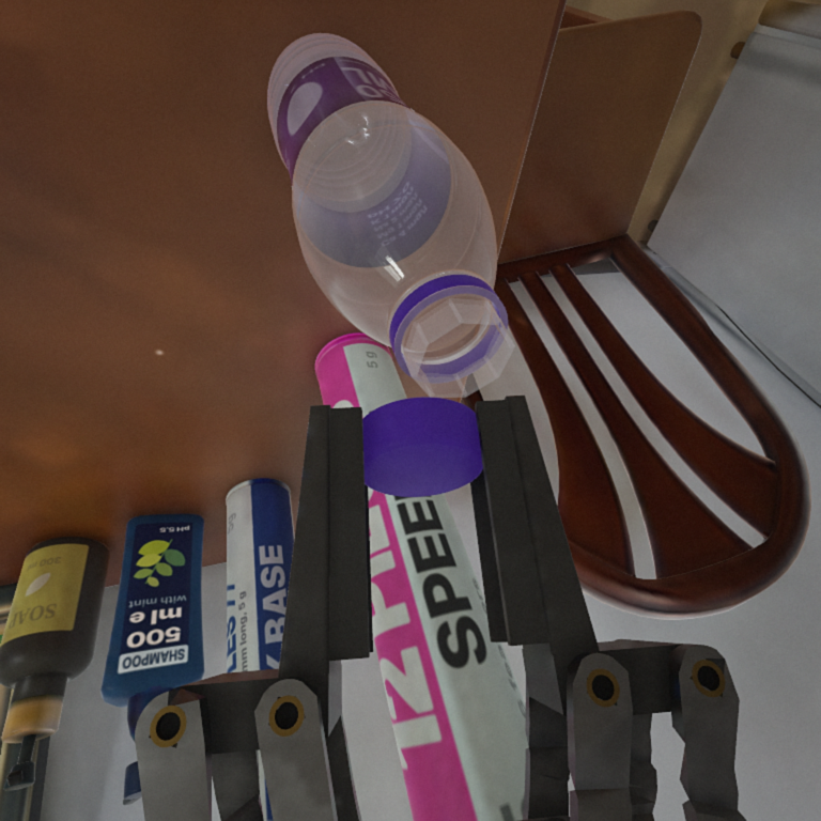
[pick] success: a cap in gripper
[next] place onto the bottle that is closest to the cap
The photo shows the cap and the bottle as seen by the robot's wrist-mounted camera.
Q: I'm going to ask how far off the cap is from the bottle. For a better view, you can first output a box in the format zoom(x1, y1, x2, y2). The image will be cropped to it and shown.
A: zoom(250, 210, 600, 560)
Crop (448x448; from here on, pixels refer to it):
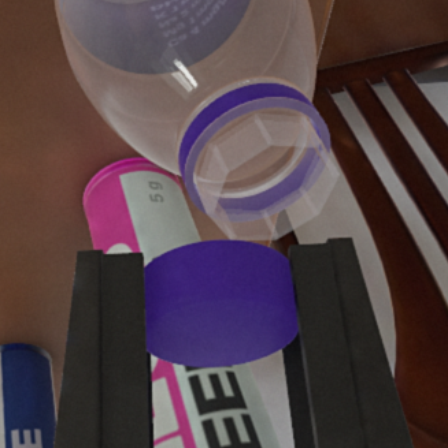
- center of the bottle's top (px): (274, 194)
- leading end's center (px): (215, 284)
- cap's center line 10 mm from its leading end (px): (219, 328)
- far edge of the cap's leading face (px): (236, 318)
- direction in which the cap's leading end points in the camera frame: [-0.07, -0.83, 0.55]
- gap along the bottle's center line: 6.3 mm
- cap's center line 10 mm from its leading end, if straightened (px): (230, 323)
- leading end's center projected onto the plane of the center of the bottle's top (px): (206, 262)
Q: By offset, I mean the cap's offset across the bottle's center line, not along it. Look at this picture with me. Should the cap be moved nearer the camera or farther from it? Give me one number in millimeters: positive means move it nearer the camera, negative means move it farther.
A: +10.9 mm
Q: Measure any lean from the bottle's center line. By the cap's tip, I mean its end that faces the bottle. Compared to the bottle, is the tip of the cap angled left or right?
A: Right.
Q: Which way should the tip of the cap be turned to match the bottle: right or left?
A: Left
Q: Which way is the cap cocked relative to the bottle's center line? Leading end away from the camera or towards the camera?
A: towards
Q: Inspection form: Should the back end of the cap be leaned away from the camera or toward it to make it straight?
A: The back end should be leaned 4° toward the camera.
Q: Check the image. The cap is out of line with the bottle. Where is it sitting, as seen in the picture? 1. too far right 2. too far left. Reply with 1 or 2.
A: 2
